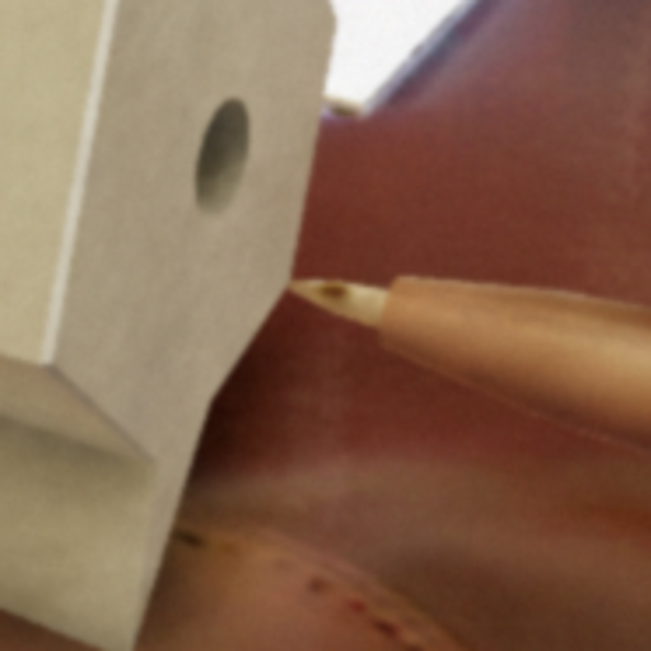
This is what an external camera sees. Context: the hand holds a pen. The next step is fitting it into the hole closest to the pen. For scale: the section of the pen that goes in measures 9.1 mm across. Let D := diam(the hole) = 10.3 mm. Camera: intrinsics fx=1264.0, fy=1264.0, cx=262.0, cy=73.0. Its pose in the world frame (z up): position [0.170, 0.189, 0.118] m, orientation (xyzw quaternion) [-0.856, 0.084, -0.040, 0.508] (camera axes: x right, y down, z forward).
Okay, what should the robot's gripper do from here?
Move the pen 8.5 mm up in the image. Then guide it straight in.
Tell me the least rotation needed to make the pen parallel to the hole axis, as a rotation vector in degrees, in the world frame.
[0, 0, 1]
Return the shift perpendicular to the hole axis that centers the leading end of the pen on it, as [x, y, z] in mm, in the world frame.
[2.8, 4.1, 6.9]
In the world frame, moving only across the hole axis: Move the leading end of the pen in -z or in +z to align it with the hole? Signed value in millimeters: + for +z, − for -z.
6.9
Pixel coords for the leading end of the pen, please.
[290, 284]
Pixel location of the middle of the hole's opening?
[223, 158]
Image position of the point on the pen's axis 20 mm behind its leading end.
[542, 351]
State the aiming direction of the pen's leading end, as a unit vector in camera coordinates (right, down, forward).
[-0.91, -0.18, 0.38]
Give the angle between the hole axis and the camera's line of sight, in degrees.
68 degrees
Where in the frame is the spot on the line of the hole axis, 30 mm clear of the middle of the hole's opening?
[594, 243]
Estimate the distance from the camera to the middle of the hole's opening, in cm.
10.3 cm
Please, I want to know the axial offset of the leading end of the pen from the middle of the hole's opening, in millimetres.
8.0 mm
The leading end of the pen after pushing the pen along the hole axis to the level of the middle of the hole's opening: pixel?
[199, 261]
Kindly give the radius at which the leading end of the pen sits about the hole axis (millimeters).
8.5 mm
